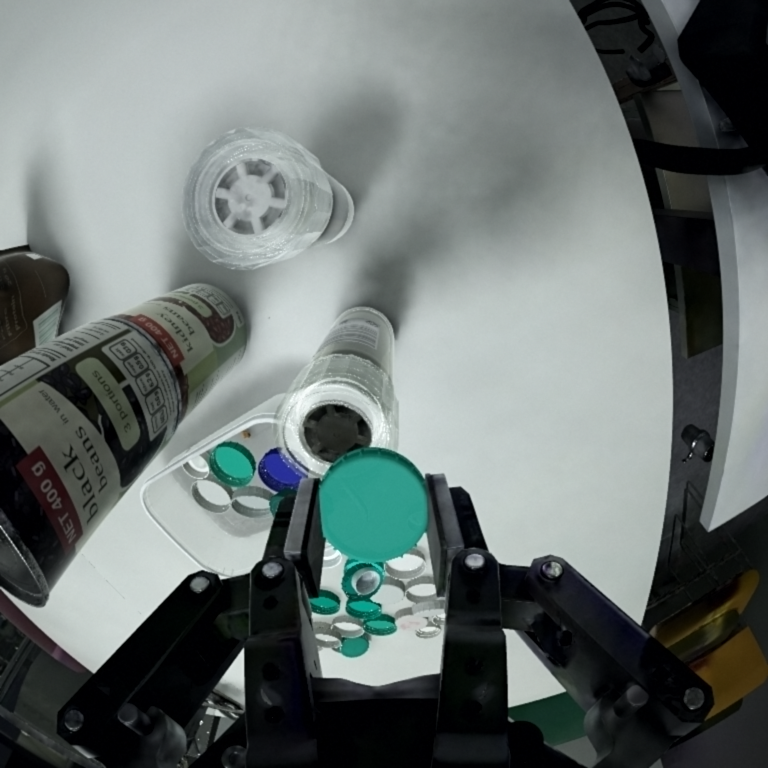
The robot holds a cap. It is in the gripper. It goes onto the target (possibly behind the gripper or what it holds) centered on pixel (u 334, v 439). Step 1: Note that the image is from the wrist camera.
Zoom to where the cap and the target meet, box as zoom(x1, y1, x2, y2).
zoom(220, 310, 520, 610)
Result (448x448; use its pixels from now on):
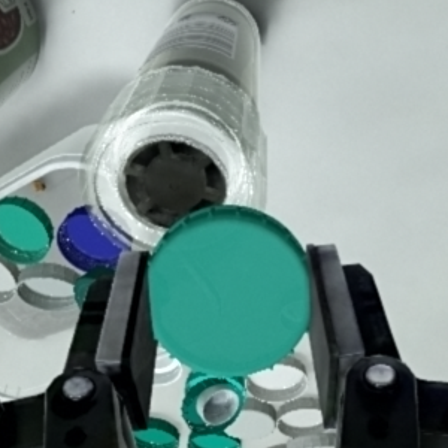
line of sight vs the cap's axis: 14°
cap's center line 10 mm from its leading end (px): (228, 298)
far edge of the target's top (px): (161, 267)
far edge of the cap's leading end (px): (214, 365)
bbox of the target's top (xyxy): [77, 104, 267, 268]
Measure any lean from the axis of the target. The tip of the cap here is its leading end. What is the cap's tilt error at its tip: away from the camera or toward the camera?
The tip is off by 28° away from the camera.
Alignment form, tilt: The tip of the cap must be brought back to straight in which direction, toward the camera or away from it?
The tip must be brought back 28° toward the camera.
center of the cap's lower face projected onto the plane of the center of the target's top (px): (231, 255)
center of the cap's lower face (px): (229, 288)
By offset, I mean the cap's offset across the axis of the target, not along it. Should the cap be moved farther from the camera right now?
No
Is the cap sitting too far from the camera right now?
Yes
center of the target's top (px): (170, 193)
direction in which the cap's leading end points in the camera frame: [-0.01, 0.08, 1.00]
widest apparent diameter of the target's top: 192 px
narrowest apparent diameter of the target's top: 161 px
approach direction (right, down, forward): [0.03, -0.40, 0.92]
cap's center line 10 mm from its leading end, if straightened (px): (226, 317)
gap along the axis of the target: 12.7 mm
